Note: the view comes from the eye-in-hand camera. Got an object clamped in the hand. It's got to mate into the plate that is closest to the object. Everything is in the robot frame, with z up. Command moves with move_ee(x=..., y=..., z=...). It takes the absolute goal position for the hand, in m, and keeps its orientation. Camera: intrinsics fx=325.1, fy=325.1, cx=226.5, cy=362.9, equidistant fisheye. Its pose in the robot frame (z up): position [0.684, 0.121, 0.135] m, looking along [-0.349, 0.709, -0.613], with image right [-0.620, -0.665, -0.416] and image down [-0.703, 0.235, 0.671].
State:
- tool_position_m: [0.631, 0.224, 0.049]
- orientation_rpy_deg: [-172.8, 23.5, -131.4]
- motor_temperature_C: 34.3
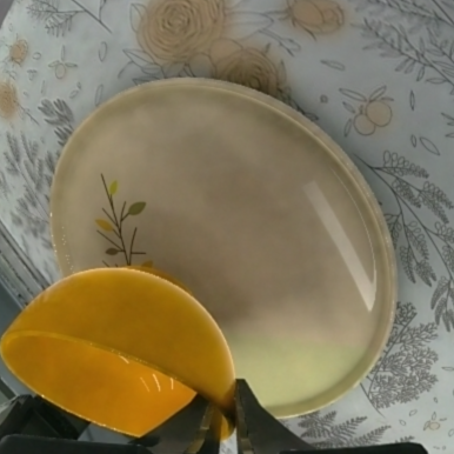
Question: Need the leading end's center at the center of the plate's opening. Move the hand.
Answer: move_ee(x=0.624, y=0.213, z=0.036)
